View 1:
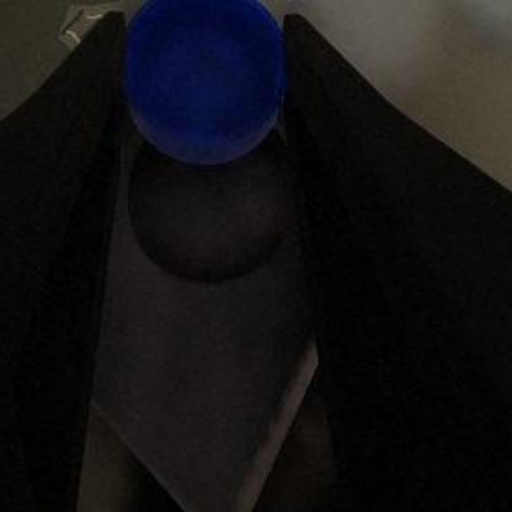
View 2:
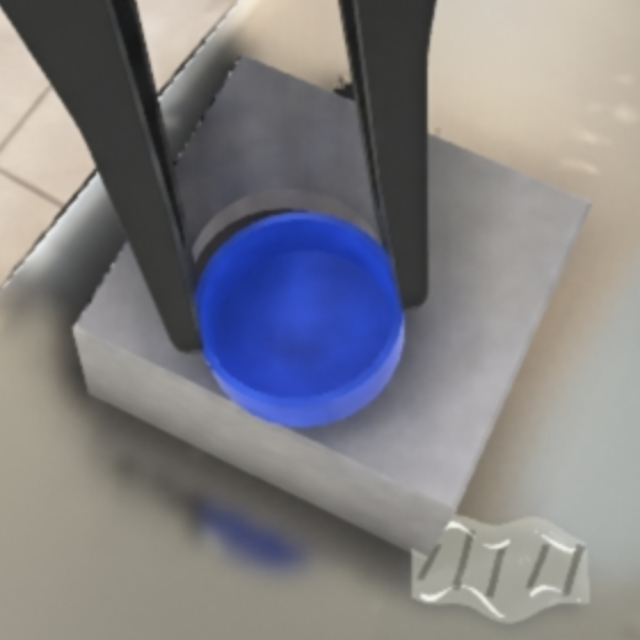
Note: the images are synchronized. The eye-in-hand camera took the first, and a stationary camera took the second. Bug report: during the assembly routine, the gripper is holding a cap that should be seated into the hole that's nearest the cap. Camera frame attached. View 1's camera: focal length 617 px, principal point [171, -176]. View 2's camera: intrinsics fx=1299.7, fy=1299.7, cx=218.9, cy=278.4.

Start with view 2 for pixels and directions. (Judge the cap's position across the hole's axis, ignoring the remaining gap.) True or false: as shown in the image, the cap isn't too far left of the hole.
True
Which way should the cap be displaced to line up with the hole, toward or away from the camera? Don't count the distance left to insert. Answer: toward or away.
away
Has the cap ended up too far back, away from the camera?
No
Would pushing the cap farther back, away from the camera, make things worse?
No
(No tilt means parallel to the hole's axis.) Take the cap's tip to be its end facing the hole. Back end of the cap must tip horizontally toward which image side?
Right
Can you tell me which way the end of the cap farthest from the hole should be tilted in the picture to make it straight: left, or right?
Right
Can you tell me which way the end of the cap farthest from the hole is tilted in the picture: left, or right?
Left
